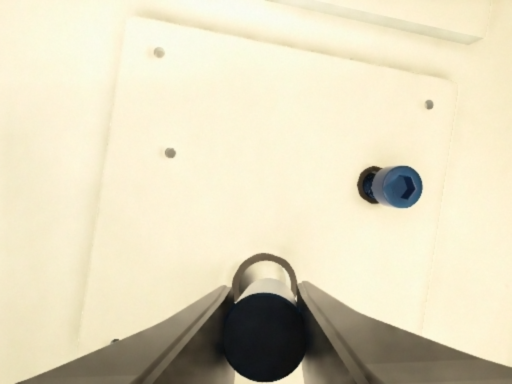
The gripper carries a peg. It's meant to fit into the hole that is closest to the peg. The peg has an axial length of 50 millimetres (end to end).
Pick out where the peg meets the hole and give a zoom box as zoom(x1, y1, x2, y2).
zoom(180, 154, 410, 384)
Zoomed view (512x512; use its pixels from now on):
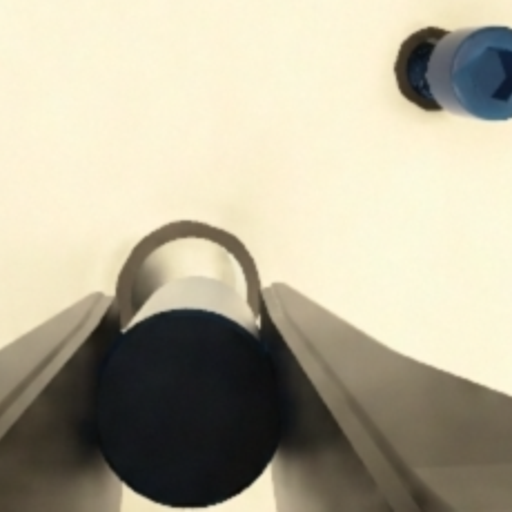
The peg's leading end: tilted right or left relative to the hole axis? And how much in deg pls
Right, 12°
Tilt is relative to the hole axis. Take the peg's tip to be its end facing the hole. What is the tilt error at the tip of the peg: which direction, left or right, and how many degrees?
Right, 12°
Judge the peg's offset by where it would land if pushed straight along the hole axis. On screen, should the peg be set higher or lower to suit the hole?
higher
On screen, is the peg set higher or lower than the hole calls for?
lower
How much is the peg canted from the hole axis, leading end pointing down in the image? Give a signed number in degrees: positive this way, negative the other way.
9
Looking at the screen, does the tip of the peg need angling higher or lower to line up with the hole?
Higher
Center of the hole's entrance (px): (189, 296)
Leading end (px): (196, 337)
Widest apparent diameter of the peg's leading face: 125 px
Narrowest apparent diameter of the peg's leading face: 121 px
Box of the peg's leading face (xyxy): [135, 275, 257, 400]
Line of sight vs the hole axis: 17°
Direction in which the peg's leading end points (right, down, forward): [0.04, 0.13, 0.99]
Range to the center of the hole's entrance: 15.1 cm
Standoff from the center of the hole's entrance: 14.6 mm
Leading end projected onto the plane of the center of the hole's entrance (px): (177, 310)
